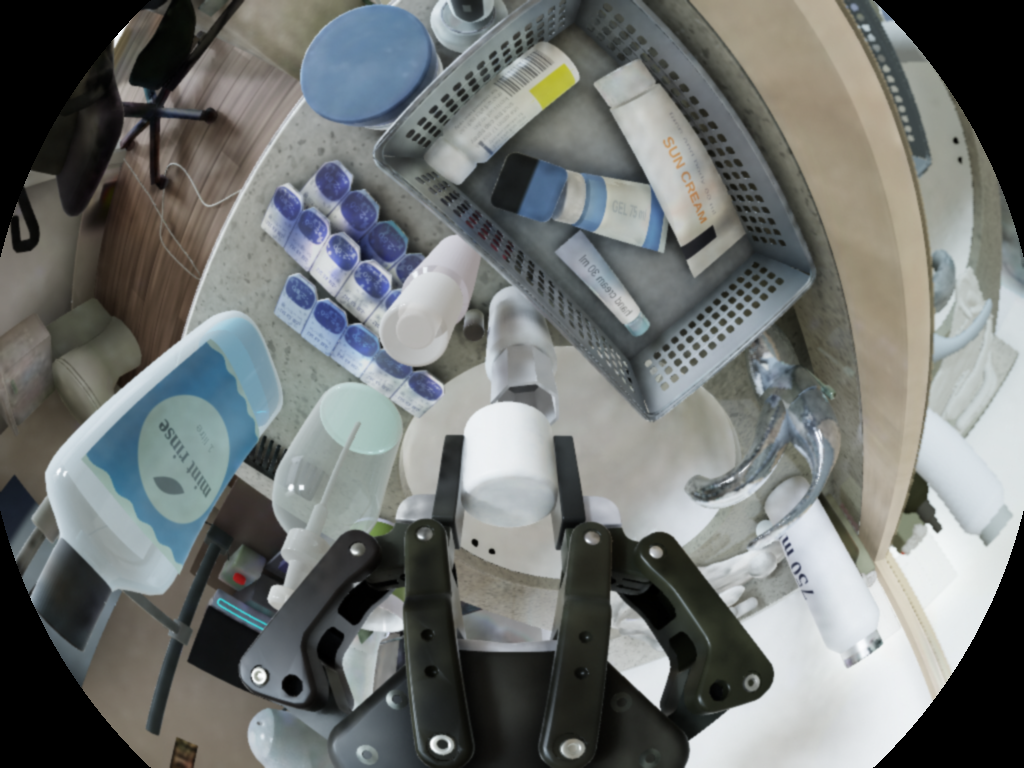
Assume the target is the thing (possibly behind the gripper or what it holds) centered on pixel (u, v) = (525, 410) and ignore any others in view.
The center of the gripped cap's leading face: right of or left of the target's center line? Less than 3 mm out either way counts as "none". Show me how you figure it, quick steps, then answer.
Leading end at (507, 432), target at (525, 410)
Gap along the axis ≈ 6.8 mm
Pushed straight on, it lands at (507, 422)
Its miss has a component of 18.5 px left
Scale that way ≈ 2.47 px/mm
Offset = 18.5 / 2.47 = 7.5 mm
=> left
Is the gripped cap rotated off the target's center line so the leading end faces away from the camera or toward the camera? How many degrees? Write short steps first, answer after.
If it were straight, the gripped cap would be seen about 40° from end-on
It's seen about 44° from end-on
Its back end leans 44 - 40 = 4° away from the camera, so its leading end points toward the camera
=> 4° toward
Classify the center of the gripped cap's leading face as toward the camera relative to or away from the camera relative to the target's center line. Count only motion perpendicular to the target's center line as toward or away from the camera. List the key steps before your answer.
Leading end at (507, 432), target at (525, 410)
Gap along the axis ≈ 6.8 mm
Pushed straight on, it lands at (507, 422)
Its miss has a component of 10.4 px away from the camera
Scale that way ≈ 1.96 px/mm
Offset = 10.4 / 1.96 = 5.3 mm
=> away
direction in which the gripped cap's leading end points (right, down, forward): [-0.02, -0.59, 0.81]
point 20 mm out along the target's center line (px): (528, 443)
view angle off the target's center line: 36°
